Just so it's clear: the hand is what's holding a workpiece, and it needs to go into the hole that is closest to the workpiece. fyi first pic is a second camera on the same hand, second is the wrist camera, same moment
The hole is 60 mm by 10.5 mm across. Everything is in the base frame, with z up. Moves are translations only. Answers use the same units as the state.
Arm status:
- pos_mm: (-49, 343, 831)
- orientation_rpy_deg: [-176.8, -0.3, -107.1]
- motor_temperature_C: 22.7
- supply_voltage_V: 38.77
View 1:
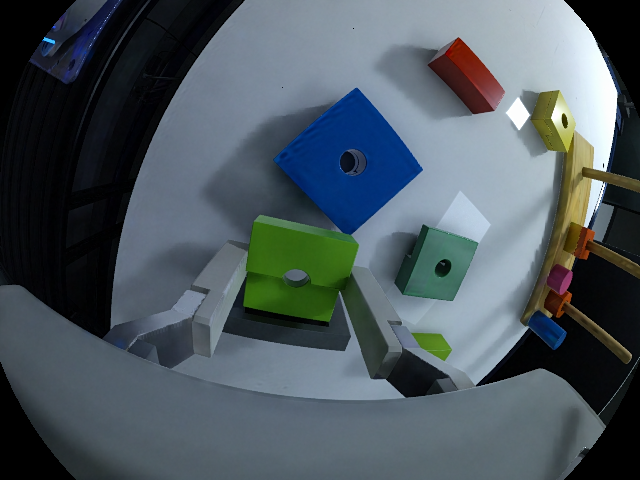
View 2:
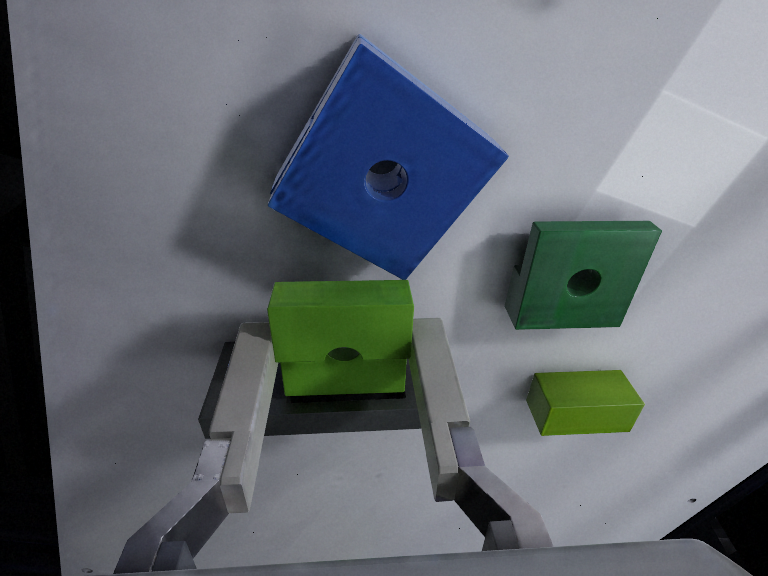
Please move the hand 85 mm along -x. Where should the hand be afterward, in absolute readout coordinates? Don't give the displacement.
(-134, 343, 831)
